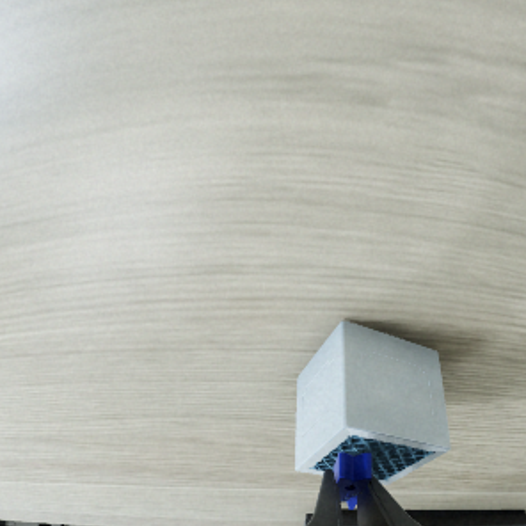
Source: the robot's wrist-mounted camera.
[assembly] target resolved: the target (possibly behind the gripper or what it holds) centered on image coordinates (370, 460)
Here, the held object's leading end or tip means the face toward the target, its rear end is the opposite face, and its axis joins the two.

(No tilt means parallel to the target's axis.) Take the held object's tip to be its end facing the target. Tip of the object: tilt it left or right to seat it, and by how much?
Left by 2°
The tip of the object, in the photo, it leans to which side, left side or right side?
right
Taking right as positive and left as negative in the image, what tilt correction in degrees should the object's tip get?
-2°
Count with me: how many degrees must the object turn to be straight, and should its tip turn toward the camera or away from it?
4 degrees, away from the camera.
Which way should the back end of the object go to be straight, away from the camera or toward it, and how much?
Toward the camera, 4 degrees.
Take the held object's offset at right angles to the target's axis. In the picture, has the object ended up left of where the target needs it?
Yes
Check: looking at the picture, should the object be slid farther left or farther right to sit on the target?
Farther right
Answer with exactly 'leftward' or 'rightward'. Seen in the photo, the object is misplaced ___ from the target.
leftward
